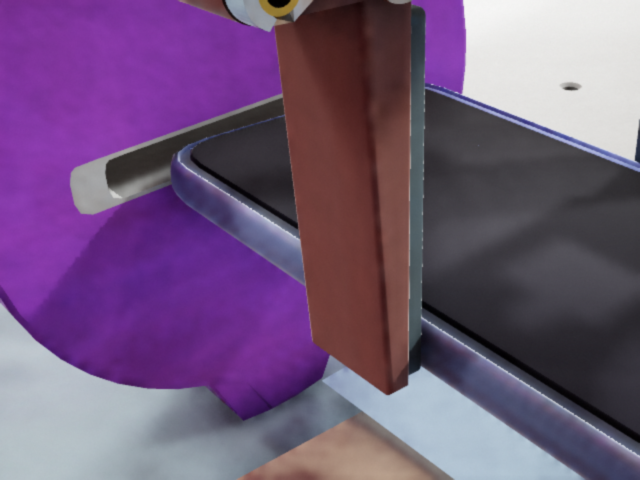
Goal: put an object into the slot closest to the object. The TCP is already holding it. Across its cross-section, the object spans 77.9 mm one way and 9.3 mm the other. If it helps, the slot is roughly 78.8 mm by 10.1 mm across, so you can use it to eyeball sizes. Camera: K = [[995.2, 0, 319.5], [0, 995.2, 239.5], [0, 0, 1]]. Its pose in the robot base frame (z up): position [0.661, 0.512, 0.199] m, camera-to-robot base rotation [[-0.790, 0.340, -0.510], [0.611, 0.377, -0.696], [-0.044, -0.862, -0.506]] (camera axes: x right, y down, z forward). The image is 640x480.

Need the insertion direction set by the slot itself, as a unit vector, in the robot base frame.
[0.00, -1.00, 0.00]
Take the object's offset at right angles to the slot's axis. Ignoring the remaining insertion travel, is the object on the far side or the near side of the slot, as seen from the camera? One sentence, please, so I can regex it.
It is on the far side.
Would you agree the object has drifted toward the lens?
No
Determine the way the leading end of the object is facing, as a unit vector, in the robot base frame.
[-0.01, -1.00, -0.01]
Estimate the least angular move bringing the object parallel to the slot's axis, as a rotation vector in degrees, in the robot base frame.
[-1, 0, 1]
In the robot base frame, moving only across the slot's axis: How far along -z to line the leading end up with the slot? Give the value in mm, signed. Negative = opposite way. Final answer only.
-2.7
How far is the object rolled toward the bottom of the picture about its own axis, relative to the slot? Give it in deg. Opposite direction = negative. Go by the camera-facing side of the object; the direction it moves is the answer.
-3
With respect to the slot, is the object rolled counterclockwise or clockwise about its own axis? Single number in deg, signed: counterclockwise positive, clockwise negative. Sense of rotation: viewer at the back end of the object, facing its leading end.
-3
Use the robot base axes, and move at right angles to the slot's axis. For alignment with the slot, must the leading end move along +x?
Yes
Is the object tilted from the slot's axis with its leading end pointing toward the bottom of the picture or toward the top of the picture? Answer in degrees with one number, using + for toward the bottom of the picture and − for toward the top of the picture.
0
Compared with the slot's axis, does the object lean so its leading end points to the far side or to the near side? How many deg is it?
Far side, 1 deg
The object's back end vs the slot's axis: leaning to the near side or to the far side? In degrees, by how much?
Near side, 1 deg
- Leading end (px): (293, 125)
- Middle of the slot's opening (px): (256, 127)
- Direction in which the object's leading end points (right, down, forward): [-0.60, -0.37, 0.71]
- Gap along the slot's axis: 0.4 mm
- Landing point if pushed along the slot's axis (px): (292, 125)
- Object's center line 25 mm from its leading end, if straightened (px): (359, 158)
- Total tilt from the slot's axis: 1 deg
